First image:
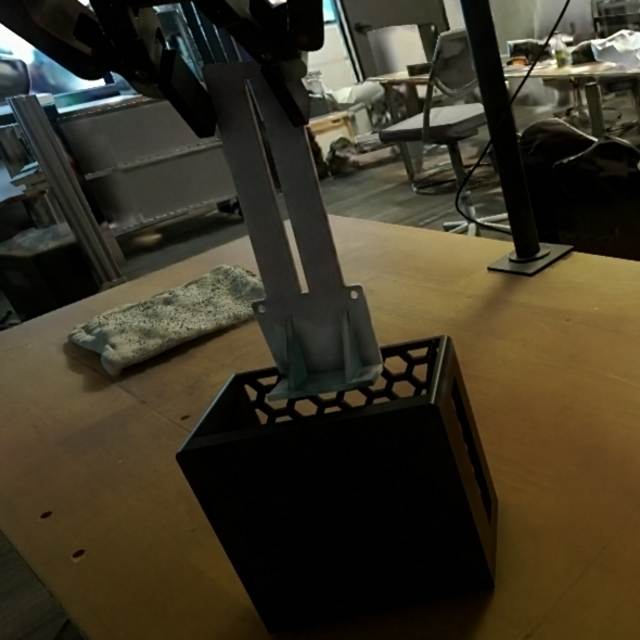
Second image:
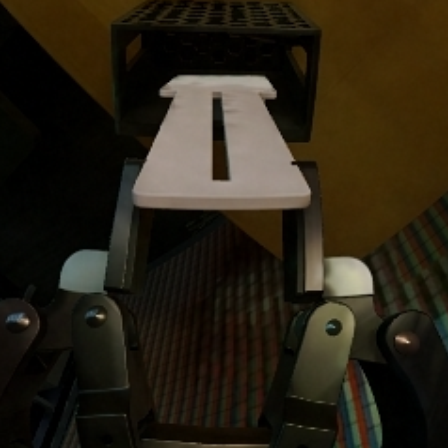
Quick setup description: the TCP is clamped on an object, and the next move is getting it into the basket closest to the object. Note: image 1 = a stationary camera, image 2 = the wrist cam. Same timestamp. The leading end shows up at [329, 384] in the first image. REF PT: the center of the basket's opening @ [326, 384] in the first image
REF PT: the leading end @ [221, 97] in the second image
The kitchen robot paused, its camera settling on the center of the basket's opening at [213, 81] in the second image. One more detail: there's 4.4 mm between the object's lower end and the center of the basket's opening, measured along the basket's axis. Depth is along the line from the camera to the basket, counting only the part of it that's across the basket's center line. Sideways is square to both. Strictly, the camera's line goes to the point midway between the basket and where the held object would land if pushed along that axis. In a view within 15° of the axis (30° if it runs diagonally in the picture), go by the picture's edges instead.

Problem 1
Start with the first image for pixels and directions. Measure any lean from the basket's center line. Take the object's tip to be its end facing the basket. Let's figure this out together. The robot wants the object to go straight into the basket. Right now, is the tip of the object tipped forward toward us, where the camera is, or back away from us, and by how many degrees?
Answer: Forward toward us, 8.0 degrees.
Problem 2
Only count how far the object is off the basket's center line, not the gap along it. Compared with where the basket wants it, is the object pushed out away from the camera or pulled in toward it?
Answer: Pulled in
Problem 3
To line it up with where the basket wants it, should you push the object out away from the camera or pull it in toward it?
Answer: Push out
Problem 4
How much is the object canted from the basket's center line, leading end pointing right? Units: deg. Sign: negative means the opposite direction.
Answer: -6.0
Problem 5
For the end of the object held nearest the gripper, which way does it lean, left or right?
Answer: right
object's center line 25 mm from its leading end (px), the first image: [318, 341]
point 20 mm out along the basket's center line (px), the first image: [314, 353]
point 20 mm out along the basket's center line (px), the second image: [212, 91]
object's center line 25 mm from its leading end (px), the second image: [222, 106]
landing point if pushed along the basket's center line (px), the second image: [221, 95]
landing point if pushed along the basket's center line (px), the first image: [331, 391]
